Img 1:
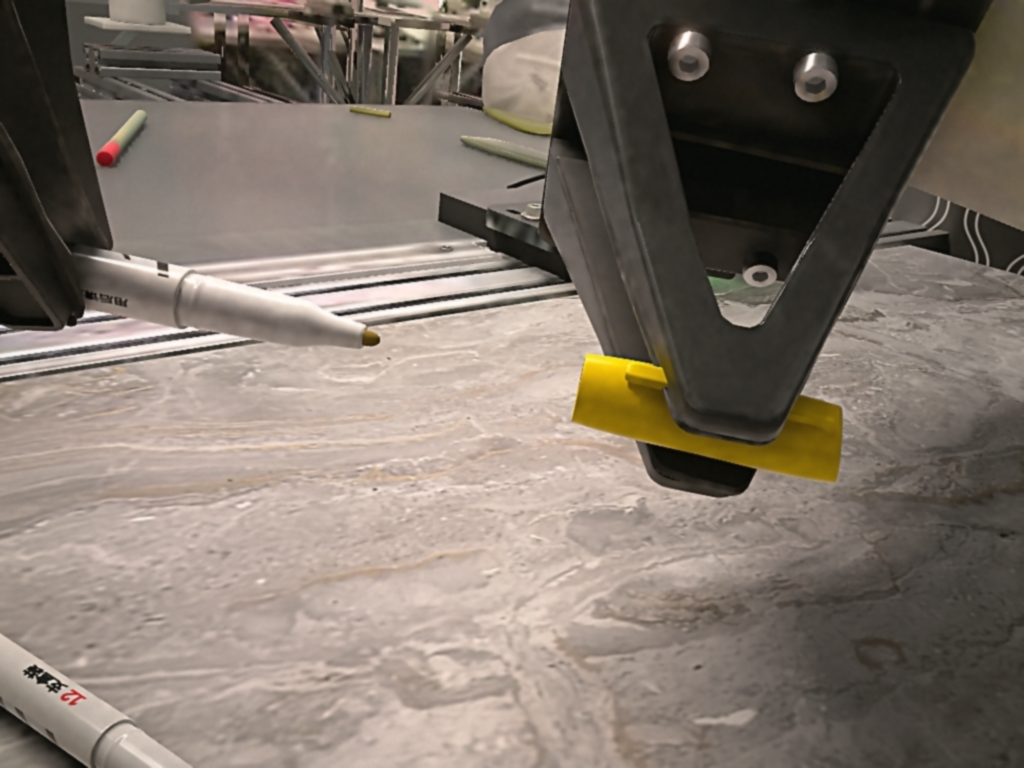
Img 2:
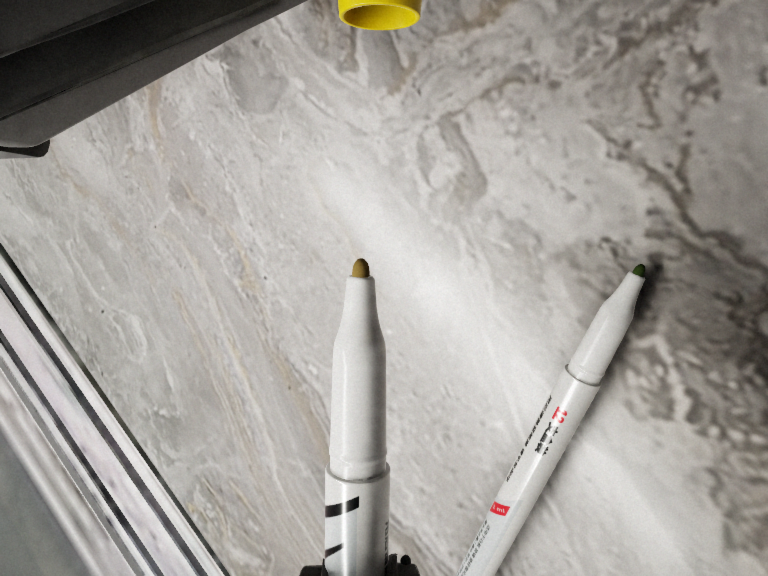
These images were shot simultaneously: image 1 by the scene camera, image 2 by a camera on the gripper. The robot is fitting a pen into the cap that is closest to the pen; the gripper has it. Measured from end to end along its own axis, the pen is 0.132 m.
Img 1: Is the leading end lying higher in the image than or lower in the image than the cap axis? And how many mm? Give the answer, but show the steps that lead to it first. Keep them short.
Leading end at (380, 340), cap at (578, 387)
Gap along the axis ≈ 32.4 mm
Pushed straight in, it lands at (578, 384)
Its miss has a component of 3.3 px toward the top of the picture
Scale that way ≈ 6.41 px/mm
Offset = 3.3 / 6.41 = 0.5 mm
Answer: 0.5 mm higher

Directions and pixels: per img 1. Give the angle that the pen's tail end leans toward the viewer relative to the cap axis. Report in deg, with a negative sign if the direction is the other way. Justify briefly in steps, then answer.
Leading end at (380, 340)
30 mm back along its center line: (202, 302)
If it were straight, that would be at (200, 301)
The difference has a component of 1.7 px away from the viewer
At about 2.48 px/mm, that's 1.7 / 2.48 = 0.7 mm
Its tail end leans asin(0.7 / 30) = 1° that way, so its leading end points toward the viewer
Answer: -1

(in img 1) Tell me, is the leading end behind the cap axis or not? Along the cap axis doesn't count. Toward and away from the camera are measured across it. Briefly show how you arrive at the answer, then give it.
Img 1: leading end at (380, 340), cap at (578, 387)
Img 2: leading end at (361, 257), cap at (379, 17)
Let g be the gap along the axis, d the offset away from img 1's camera, and s the offset downward in img 1
s ≈ -0.5 mm
In img 1 it looks 32.4 mm out along the axis: 1.0 g + 0.01 d = 32.4
In img 2 it looks -2.5 mm across the axis (right is positive): -0.59 d + 0.81 s = -2.5
Solving: g = 32.4 mm, d = 3.6 mm
Answer: Yes
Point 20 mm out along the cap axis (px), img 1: (452, 360)
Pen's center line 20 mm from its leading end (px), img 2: (359, 390)
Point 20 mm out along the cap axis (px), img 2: (378, 170)
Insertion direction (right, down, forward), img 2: [0.01, -0.99, -0.13]
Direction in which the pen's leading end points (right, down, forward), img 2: [0.02, -0.99, -0.15]
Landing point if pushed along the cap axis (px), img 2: (362, 23)

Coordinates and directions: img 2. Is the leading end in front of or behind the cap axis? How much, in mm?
2.5 mm behind

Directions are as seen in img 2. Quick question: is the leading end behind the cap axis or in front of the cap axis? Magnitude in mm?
2.5 mm behind

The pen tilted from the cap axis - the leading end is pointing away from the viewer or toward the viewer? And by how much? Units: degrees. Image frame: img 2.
1 degree toward
